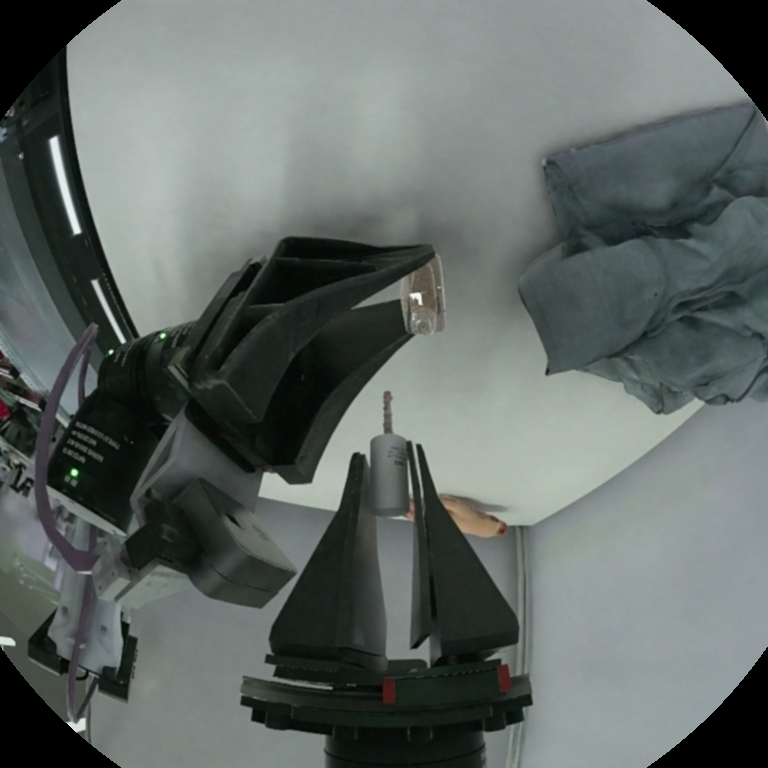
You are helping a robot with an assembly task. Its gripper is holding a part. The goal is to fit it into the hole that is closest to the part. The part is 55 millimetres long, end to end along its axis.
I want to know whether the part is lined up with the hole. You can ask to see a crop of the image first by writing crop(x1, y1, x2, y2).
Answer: crop(310, 320, 480, 490)
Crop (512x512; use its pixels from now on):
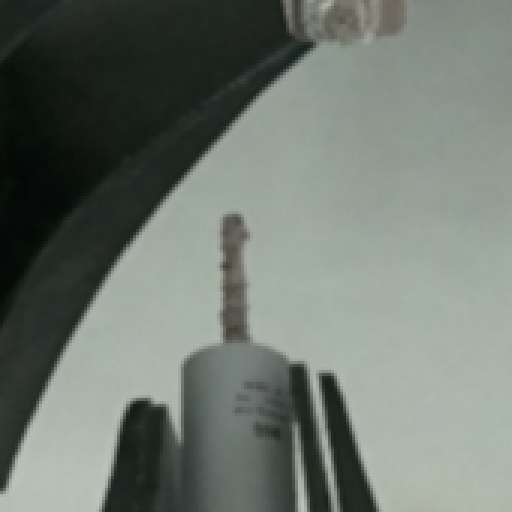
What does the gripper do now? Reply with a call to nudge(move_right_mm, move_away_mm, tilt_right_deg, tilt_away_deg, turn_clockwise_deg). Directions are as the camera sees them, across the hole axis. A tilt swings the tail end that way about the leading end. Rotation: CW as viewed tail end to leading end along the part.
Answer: nudge(14.4, -19.6, -5, -1, 0)
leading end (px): (233, 215)
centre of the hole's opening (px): (341, 25)
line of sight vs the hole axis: 41 deg
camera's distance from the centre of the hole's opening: 14.2 cm
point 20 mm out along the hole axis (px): (342, 124)
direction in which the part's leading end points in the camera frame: [-0.01, -0.79, 0.62]
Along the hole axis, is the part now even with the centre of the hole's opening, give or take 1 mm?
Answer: no
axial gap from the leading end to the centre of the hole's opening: 21.0 mm
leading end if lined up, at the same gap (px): (342, 129)
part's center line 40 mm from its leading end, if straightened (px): (208, 468)
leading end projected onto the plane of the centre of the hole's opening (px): (243, 113)
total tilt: 6 deg
